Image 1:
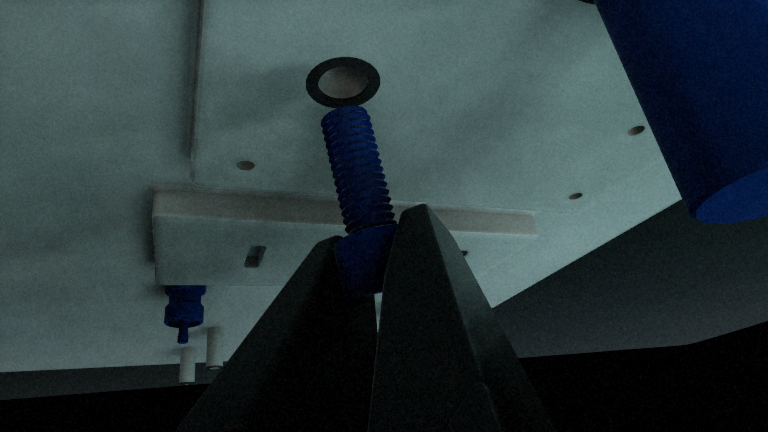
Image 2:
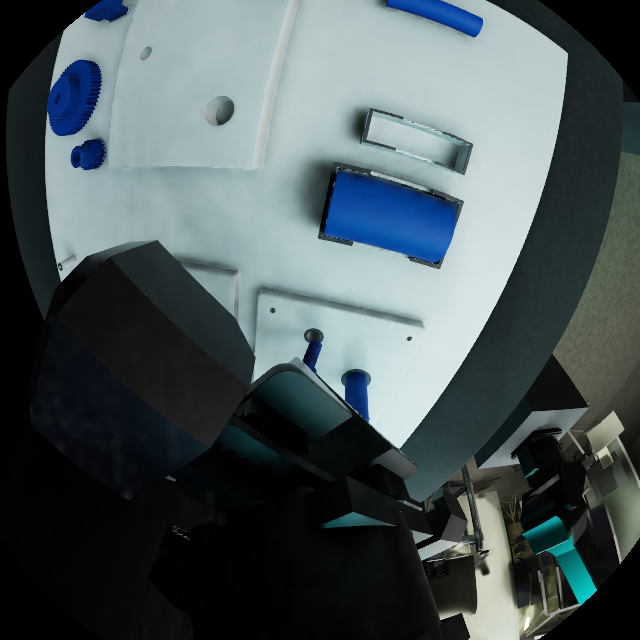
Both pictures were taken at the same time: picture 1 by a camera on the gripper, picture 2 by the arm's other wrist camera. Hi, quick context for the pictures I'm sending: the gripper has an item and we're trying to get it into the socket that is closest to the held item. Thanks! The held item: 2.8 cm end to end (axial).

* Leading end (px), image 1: [344, 118]
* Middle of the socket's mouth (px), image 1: [343, 84]
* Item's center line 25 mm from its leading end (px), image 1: [380, 265]
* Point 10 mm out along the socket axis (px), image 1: [348, 130]
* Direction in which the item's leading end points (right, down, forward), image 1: [-0.24, -0.94, 0.25]
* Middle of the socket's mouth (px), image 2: [313, 336]
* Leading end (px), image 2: [315, 344]
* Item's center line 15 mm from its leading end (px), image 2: [308, 362]
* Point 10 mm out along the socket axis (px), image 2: [312, 346]
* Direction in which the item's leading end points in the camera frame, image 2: [0.26, -0.65, 0.72]
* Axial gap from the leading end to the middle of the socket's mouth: 9.2 mm
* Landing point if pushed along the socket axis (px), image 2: [317, 335]
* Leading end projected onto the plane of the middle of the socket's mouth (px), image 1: [340, 75]

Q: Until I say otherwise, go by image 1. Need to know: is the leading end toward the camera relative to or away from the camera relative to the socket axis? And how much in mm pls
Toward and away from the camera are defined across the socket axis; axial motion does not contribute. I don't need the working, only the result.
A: Toward, 2.3 mm

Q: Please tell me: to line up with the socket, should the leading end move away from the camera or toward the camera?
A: Away

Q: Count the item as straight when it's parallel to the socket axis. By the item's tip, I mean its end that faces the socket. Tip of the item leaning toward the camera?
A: Yes

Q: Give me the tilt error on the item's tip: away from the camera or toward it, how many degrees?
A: Toward the camera, 12°
